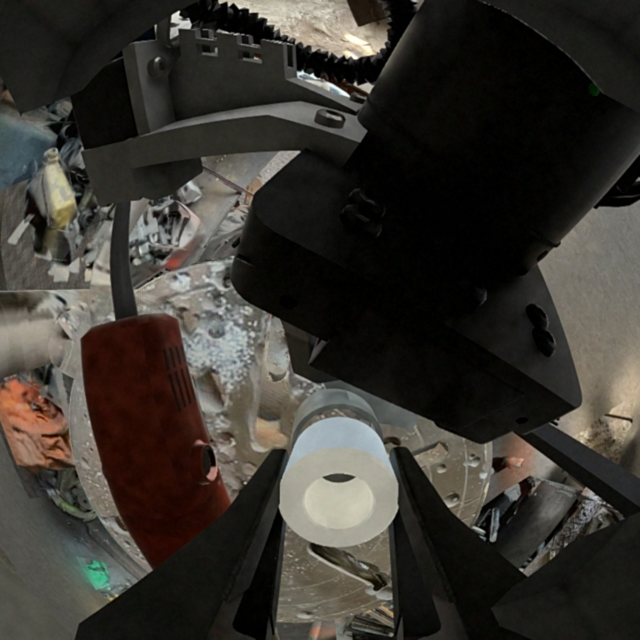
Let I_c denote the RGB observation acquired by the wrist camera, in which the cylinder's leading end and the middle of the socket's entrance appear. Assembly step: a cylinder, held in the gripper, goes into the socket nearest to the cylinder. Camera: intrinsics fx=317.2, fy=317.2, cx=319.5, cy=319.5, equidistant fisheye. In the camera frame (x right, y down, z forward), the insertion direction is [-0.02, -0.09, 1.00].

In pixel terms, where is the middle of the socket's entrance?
[337, 446]

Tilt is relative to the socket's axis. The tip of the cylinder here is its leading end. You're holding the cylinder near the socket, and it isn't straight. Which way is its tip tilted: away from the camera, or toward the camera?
away

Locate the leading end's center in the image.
[338, 459]

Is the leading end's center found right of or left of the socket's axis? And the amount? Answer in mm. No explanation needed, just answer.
0 mm

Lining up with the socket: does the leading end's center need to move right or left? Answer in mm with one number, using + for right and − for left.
0

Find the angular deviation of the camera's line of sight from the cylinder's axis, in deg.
24°

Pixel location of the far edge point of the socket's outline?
[342, 479]

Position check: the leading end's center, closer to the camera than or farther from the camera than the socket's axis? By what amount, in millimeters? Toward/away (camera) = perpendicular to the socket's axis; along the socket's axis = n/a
Closer, 4 mm

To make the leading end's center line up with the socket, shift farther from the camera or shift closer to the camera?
Farther

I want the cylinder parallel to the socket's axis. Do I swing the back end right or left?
Right

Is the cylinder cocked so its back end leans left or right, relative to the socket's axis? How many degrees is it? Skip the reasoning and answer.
Left, 3°

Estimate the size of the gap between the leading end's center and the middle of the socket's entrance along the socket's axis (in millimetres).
18 mm

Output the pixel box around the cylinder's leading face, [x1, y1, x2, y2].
[292, 416, 384, 497]

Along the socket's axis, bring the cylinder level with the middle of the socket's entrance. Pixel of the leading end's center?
[335, 438]

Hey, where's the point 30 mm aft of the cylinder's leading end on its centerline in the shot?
[338, 500]

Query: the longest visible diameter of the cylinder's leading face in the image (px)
92 px

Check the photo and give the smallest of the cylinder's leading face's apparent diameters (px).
81 px

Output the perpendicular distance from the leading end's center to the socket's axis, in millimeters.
4 mm
